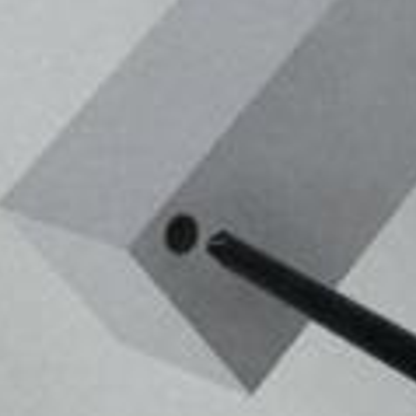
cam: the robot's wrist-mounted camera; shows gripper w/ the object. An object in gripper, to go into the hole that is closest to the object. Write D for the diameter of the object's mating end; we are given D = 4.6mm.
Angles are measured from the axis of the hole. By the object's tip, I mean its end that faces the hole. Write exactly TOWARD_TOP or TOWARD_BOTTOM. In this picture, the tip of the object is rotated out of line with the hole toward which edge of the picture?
TOWARD_TOP

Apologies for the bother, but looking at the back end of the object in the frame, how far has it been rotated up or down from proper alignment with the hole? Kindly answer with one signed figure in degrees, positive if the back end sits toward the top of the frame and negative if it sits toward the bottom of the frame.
-6°

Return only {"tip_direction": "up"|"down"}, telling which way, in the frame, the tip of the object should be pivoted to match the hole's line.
{"tip_direction": "down"}

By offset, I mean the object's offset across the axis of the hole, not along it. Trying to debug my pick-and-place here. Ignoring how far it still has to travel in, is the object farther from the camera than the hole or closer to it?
Closer

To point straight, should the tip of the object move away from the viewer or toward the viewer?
toward

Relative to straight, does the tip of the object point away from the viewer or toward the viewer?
away

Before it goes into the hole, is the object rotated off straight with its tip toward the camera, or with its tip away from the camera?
It's rotated with its tip away from the camera.
